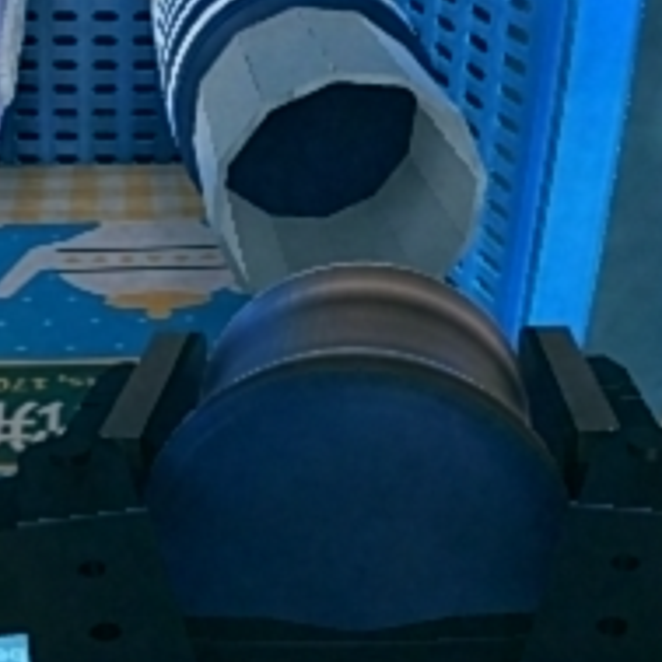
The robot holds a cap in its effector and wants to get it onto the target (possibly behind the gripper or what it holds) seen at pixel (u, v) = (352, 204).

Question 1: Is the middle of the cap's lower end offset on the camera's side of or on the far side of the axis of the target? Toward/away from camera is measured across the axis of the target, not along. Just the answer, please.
Far side

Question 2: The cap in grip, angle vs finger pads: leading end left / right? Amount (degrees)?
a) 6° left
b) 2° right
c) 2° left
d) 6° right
b

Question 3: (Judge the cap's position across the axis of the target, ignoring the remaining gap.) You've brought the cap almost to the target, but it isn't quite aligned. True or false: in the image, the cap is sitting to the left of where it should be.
True

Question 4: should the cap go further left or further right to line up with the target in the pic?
further right

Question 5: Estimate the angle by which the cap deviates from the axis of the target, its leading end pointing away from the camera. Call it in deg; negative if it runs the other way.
+14

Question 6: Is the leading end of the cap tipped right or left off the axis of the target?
Right

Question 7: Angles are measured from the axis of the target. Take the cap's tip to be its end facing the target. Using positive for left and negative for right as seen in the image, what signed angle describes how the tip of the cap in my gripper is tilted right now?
-10°
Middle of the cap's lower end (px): (364, 416)
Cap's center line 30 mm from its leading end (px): (356, 530)
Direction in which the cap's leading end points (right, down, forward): [0.02, -0.18, 0.98]
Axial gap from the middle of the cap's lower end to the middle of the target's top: 14.5 mm
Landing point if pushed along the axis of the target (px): (343, 361)
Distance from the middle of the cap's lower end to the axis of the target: 26.8 mm
